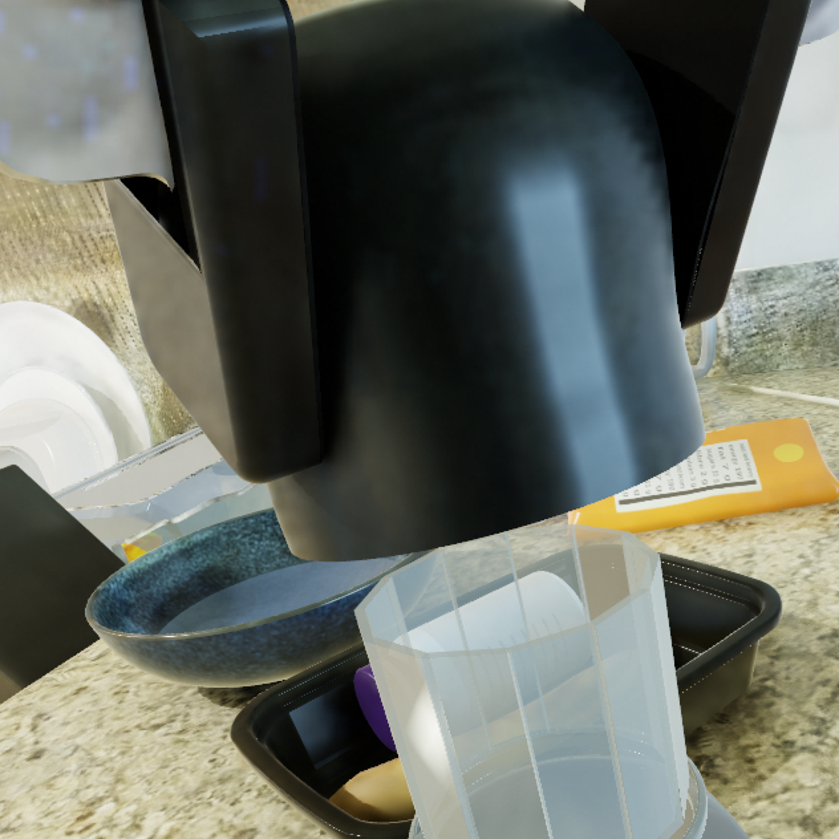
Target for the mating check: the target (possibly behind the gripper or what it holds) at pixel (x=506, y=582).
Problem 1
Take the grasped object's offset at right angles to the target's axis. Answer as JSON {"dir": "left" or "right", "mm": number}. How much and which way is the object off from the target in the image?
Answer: {"dir": "right", "mm": 2}

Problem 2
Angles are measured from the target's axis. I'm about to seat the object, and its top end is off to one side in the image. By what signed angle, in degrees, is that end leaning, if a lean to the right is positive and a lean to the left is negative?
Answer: -4.0°

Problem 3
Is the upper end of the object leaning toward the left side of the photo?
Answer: Yes

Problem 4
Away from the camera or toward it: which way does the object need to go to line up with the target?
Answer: away

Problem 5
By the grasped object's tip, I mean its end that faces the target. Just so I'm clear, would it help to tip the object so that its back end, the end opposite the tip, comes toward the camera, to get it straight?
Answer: Yes

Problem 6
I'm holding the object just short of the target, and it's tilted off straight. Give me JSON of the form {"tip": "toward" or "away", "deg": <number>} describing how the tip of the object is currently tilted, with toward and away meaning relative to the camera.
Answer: {"tip": "toward", "deg": 6.1}

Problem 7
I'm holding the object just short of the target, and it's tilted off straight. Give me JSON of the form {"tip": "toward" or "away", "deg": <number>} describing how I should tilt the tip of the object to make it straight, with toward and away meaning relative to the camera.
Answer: {"tip": "away", "deg": 6.1}
